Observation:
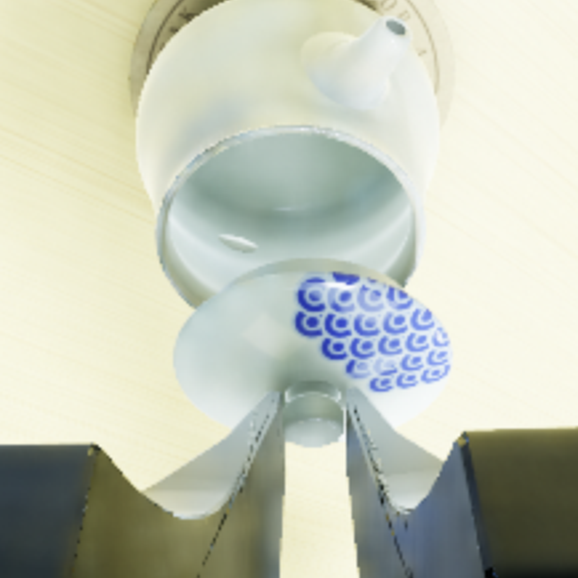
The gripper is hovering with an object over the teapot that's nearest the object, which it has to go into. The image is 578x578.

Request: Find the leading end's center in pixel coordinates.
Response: (312, 332)
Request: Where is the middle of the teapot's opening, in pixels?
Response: (291, 245)
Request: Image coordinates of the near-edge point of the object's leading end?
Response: (308, 254)
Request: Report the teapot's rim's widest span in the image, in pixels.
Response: 253 px
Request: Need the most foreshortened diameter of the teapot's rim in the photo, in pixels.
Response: 199 px
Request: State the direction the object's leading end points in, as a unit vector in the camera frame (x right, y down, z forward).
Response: [-0.05, -0.84, 0.54]
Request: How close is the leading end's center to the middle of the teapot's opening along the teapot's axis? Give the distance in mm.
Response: 10.7 mm
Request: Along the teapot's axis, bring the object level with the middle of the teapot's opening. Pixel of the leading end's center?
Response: (310, 301)
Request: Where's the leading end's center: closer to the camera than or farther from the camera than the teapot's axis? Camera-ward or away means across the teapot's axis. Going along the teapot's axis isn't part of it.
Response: Farther
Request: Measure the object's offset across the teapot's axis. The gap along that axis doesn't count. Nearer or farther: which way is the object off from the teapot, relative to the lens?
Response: Farther
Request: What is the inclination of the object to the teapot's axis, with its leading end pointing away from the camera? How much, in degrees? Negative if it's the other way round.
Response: -5
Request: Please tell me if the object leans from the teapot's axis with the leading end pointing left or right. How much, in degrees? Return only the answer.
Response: Right, 3 deg
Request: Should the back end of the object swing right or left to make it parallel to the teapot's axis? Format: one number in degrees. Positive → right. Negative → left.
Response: 3
